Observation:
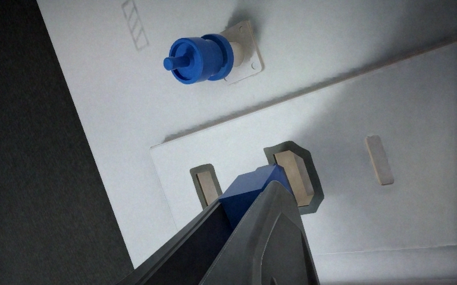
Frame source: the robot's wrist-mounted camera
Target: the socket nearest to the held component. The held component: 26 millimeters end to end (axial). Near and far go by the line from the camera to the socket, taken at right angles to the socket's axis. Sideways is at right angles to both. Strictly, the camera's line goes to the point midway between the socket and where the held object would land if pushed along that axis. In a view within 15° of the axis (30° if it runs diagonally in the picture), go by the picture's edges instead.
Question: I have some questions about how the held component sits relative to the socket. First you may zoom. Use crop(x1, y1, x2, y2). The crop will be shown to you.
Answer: crop(230, 120, 330, 220)
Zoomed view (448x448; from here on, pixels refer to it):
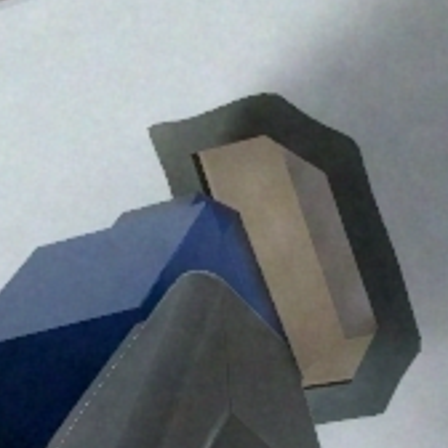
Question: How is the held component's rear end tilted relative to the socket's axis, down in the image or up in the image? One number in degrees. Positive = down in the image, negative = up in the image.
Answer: 12
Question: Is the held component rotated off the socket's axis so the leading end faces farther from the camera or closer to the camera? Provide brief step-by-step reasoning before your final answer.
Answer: Leading end at (216, 308)
10 mm back along its center line: (180, 372)
If it were straight, that would be at (138, 359)
The difference has a component of 23.6 px closer to the camera
At about 12.32 px/mm, that's 23.6 / 12.32 = 1.9 mm
Its rear end leans asin(1.9 / 10) = 11° that way, so its leading end points farther from the camera
=> Farther
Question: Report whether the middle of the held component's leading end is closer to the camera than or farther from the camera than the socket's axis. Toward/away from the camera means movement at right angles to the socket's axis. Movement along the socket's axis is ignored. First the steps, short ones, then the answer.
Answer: Leading end at (216, 308), socket at (291, 265)
Gap along the axis ≈ 7.3 mm
Pushed straight in, it lands at (267, 274)
Its miss has a component of 24.7 px farther from the camera
Scale that way ≈ 11.8 px/mm
Offset = 24.7 / 11.8 = 2.1 mm
=> Farther
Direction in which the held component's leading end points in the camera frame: [0.33, -0.31, 0.89]
